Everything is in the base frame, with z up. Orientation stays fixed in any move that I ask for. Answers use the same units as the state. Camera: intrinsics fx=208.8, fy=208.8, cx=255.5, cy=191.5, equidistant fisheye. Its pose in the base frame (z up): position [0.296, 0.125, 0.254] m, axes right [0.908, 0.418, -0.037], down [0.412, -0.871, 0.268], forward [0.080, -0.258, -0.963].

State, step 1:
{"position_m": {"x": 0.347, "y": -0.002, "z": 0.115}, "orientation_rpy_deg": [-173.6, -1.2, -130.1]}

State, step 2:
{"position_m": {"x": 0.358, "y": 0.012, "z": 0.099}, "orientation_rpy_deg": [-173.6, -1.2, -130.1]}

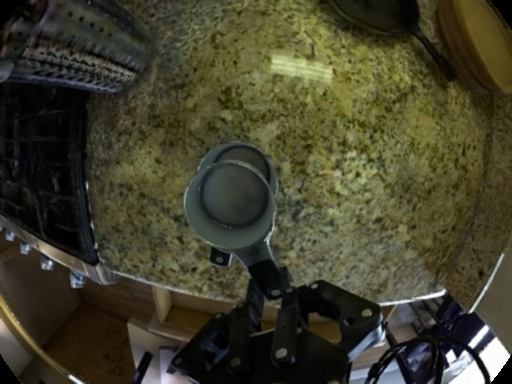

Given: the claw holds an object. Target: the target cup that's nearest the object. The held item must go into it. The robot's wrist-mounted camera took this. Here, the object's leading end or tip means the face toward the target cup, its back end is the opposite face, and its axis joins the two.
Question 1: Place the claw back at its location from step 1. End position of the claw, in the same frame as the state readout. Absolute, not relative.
{"x": 0.347, "y": -0.002, "z": 0.115}
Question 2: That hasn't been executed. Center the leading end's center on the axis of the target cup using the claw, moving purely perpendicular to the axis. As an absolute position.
{"x": 0.354, "y": 0.016, "z": 0.099}
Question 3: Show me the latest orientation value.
[-173.6, -1.2, -130.1]
